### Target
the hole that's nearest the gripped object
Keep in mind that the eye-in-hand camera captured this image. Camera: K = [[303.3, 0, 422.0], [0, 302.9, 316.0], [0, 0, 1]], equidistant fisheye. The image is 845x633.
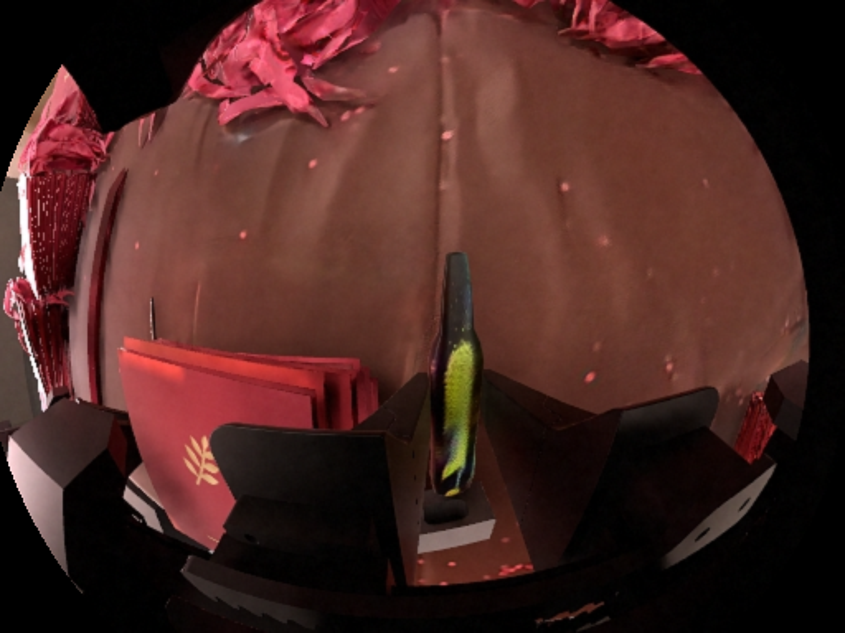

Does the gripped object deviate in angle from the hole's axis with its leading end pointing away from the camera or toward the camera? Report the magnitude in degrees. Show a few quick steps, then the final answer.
Leading end at (451, 491)
50 mm back along its center line: (454, 417)
If it were straight, that would be at (455, 419)
The difference has a component of 1.7 px away from the camera
At about 1.78 px/mm, that's 1.7 / 1.78 = 1.0 mm
Its rear end leans asin(1.0 / 50) = 1° that way, so its leading end points toward the camera
So: 1° toward
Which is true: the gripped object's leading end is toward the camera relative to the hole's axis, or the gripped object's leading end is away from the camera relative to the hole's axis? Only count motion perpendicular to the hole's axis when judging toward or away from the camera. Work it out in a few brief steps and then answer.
Leading end at (451, 491), hole at (445, 512)
Gap along the axis ≈ 1.0 mm
Pushed straight in, it lands at (450, 493)
Its miss has a component of 19.2 px away from the camera
Scale that way ≈ 1.71 px/mm
Offset = 19.2 / 1.71 = 11.2 mm
So: away
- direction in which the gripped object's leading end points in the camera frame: [0.03, 0.92, 0.38]
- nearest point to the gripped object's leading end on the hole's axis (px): (445, 511)
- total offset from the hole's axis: 11.4 mm
